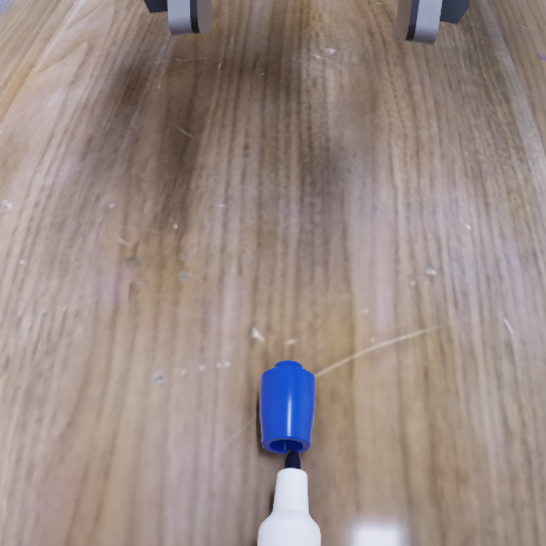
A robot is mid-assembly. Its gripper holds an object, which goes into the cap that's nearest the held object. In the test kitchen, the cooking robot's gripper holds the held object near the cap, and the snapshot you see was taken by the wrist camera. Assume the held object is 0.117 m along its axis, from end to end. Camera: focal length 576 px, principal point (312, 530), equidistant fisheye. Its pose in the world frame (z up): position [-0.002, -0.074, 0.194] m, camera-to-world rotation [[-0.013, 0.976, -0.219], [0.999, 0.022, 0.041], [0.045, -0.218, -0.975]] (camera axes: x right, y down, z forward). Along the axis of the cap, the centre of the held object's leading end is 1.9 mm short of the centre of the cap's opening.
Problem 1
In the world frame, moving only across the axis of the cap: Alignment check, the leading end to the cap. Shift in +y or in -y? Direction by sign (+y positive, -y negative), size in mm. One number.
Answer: -1.8

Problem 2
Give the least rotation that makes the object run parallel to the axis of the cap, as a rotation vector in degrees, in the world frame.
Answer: [0, 4, 1]

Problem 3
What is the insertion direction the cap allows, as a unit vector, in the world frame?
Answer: [-1.00, 0.00, 0.00]

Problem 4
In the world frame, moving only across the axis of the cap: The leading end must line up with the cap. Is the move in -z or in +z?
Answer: -z

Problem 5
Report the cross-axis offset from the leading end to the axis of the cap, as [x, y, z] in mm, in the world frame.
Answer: [0.0, -1.8, -3.5]

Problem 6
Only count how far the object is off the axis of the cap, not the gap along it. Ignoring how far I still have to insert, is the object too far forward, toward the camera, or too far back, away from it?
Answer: It's too far forward.

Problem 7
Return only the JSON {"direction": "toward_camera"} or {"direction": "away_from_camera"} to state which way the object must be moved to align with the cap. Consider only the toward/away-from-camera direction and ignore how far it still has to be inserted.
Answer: {"direction": "away_from_camera"}

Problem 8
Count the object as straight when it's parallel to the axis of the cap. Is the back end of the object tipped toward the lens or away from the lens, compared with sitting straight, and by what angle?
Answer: Toward the lens, 4°

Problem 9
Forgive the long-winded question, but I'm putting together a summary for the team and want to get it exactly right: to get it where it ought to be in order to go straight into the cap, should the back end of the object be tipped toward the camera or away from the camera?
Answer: Away
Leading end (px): (291, 448)
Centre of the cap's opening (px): (286, 446)
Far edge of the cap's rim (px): (286, 452)
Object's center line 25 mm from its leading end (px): (287, 526)
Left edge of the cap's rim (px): (269, 445)
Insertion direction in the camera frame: [0.01, -0.98, 0.22]
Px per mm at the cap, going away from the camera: 1.1
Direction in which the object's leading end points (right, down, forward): [0.03, -0.96, 0.29]
